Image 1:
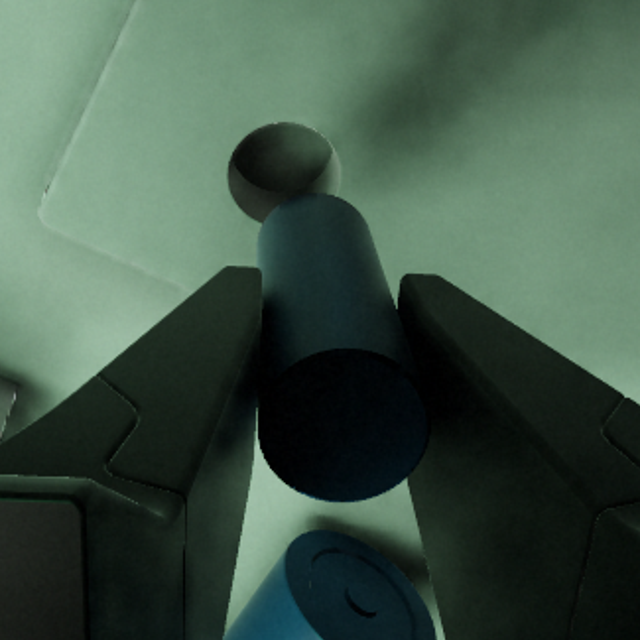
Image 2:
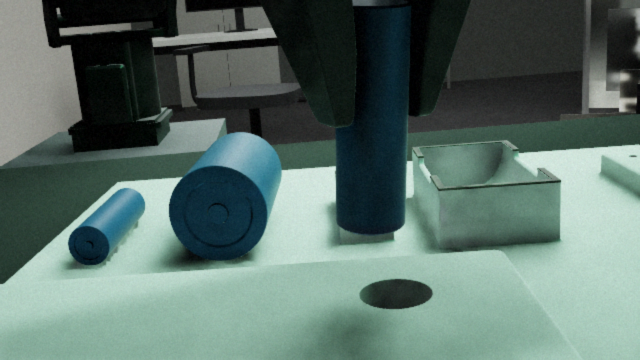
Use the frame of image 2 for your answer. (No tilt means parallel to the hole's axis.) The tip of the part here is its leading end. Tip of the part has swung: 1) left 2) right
1
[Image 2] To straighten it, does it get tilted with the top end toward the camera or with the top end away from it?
Top away
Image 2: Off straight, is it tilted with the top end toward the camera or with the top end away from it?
Top toward
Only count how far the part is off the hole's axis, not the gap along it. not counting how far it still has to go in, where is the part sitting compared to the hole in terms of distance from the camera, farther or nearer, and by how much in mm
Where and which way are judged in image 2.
farther, 1.2 mm
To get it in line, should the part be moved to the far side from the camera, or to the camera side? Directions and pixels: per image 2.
To the camera side, 1.2 mm.
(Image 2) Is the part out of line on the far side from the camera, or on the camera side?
On the far side from the camera, 1.2 mm.
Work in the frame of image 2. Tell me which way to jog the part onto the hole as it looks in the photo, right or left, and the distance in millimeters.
Right, 4.9 millimeters
